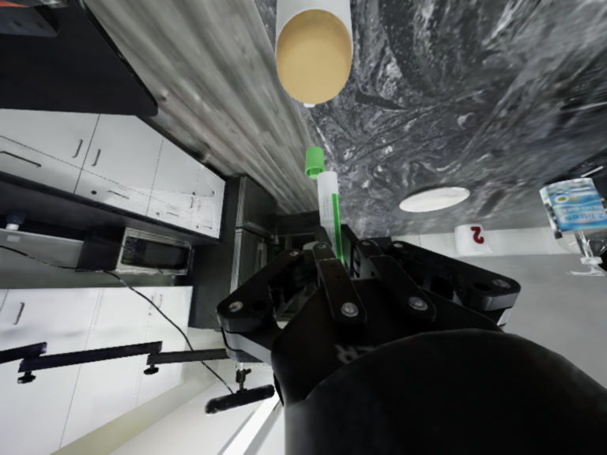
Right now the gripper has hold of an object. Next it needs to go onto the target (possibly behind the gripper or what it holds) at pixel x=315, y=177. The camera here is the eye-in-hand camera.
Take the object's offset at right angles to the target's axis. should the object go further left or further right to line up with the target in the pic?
further left
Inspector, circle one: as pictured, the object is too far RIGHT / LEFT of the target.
Right
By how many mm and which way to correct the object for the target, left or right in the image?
10.5 mm left
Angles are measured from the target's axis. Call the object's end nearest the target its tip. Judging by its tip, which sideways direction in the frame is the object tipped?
Left
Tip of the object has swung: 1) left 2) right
1
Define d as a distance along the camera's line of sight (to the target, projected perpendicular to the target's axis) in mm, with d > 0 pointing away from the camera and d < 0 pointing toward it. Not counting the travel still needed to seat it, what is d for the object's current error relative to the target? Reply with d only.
-12.7
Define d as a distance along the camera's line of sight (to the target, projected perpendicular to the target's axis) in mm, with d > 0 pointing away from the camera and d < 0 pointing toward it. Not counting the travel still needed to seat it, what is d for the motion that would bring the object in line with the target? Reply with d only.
12.7
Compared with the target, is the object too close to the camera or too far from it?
Too close
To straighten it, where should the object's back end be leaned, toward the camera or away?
It should be leaned toward the camera.
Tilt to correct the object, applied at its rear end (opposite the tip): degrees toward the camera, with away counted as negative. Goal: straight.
13°
